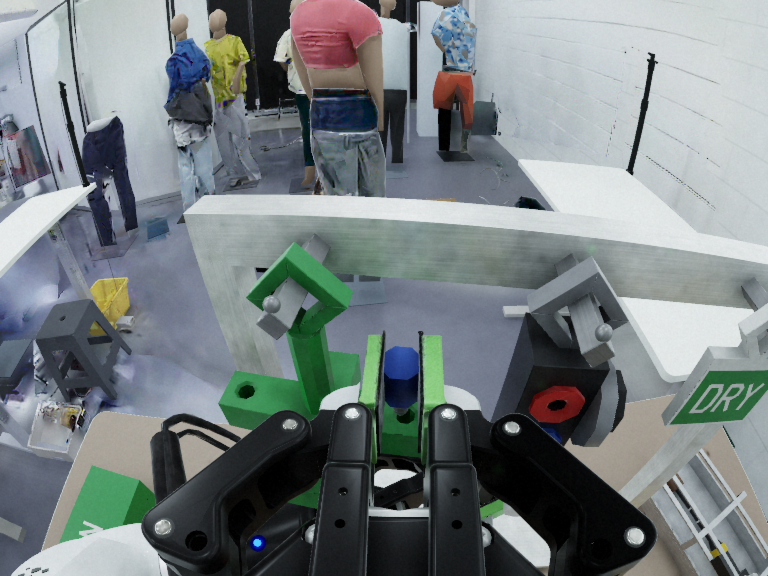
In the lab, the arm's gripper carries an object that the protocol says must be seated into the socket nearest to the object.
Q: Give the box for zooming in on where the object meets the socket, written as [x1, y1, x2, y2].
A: [340, 350, 460, 470]
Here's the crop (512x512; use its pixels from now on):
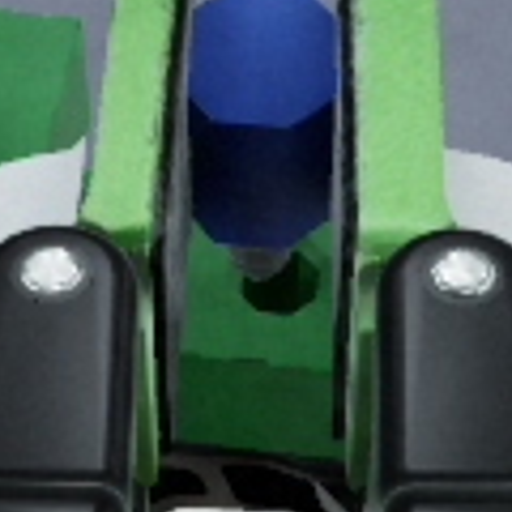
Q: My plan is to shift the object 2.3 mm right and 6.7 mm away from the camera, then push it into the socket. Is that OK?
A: Not yet. Tilt the object's rear end 4.7 deg away from the camera, pivoting on its bottom. Then make that move, and slide it straight in.
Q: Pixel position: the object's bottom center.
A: (258, 266)
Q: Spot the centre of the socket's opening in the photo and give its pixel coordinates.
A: (279, 273)
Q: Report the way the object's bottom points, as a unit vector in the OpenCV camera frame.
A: [0.03, 0.74, 0.67]
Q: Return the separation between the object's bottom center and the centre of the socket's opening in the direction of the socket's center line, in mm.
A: 11.2 mm
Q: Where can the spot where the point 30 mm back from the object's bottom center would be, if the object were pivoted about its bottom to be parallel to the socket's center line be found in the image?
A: (262, 83)
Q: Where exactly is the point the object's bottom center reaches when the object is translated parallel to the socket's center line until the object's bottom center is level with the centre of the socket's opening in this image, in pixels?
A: (257, 322)
